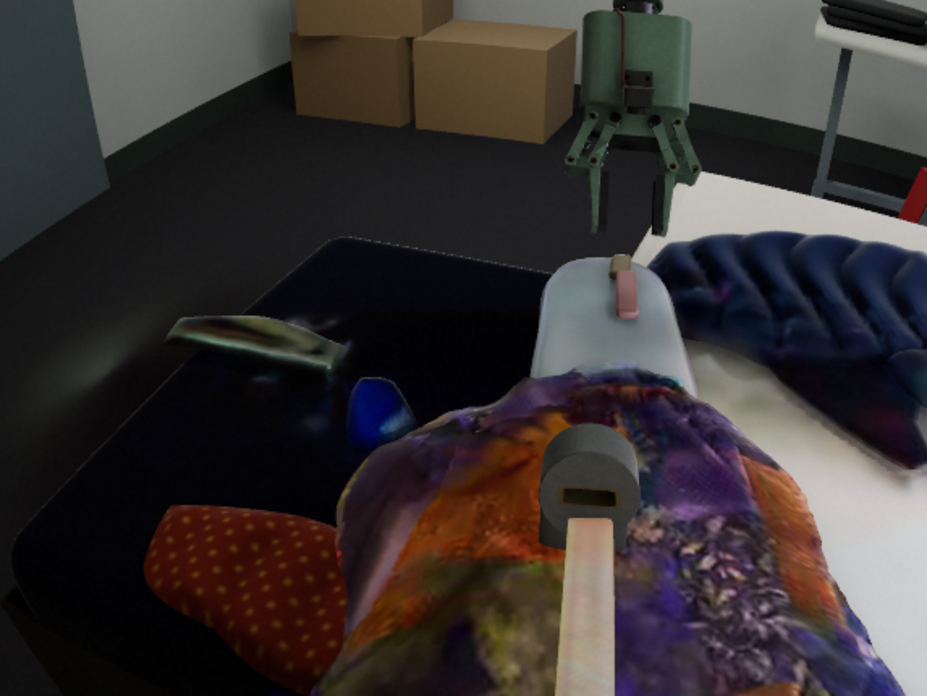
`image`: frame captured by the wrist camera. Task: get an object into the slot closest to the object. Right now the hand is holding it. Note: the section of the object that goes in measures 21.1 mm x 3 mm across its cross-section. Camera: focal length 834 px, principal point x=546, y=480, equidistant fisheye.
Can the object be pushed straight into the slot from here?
Not yet. Turn the object 2.7° clockwise, as seen from its back end. Then guide it straight in.
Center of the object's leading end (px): x=590, y=519
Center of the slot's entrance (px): x=589, y=497
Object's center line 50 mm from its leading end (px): x=588, y=583
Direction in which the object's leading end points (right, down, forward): [0.06, -0.49, 0.87]
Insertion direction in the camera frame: [0.05, -0.48, 0.88]
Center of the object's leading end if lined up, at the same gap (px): x=588, y=521
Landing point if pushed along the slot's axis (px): x=591, y=495
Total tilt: 1.0°
